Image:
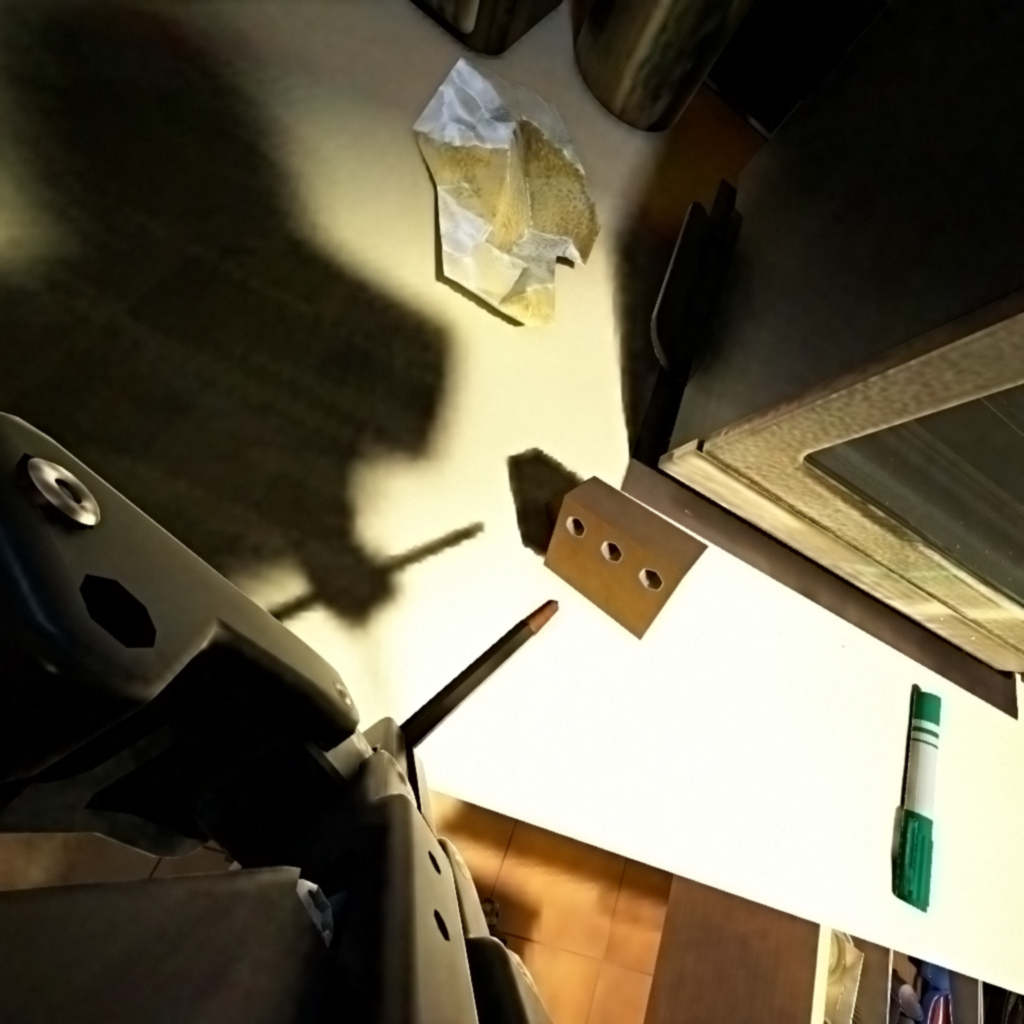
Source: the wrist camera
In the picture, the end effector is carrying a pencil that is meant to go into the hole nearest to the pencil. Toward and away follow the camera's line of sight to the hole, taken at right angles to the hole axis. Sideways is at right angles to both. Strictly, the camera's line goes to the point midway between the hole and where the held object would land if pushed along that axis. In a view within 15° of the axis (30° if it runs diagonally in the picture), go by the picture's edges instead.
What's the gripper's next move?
Shift the pencil 0.41 cm to the near side. Then push it straight in.
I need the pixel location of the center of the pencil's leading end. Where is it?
(558, 600)
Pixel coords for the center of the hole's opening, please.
(611, 551)
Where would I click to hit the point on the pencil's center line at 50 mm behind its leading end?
(458, 691)
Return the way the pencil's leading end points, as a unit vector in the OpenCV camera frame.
[0.68, -0.42, 0.60]
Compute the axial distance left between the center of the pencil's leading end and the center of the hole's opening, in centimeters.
3.46 cm
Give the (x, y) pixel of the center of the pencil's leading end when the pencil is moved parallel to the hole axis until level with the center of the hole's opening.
(606, 556)
